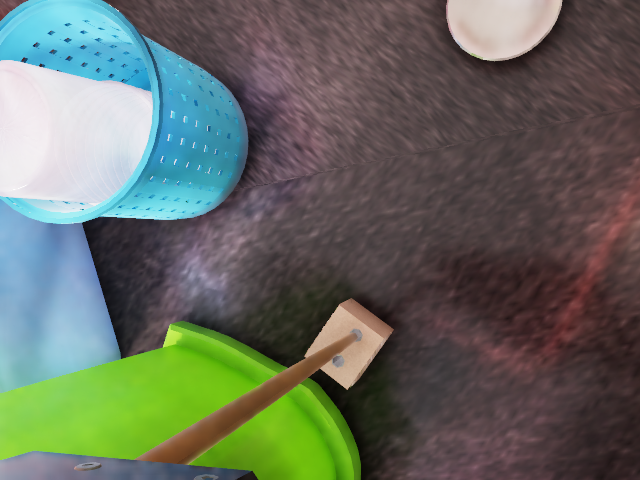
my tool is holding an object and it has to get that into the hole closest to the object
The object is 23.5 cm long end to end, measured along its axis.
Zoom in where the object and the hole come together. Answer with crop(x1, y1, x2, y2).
crop(300, 270, 400, 370)
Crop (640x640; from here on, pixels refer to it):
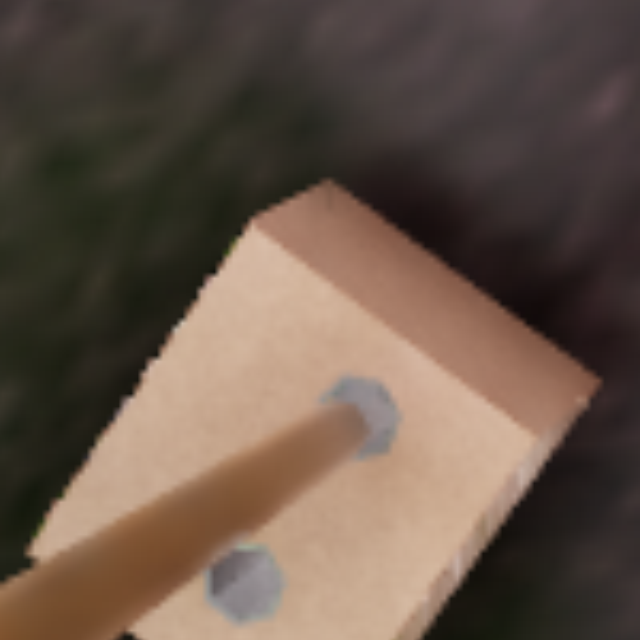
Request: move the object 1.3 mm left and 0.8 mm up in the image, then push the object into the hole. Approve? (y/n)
No. That move goes the wrong way. Tilt the object's rear end 2.5 deg down in the image, pivoting on its leading end. Shift the object 1.3 mm right and 0.8 mm up in the image. Then push it straight in.
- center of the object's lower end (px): [339, 429]
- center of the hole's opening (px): [358, 418]
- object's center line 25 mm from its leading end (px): [261, 480]
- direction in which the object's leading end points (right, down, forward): [0.26, 0.00, 0.97]
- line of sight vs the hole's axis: 17.5 deg
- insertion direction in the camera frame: [0.29, -0.04, 0.95]
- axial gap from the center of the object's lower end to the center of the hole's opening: 0.4 mm
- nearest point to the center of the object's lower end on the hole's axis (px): [356, 419]
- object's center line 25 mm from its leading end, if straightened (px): [249, 495]
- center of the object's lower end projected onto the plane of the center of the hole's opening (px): [340, 428]
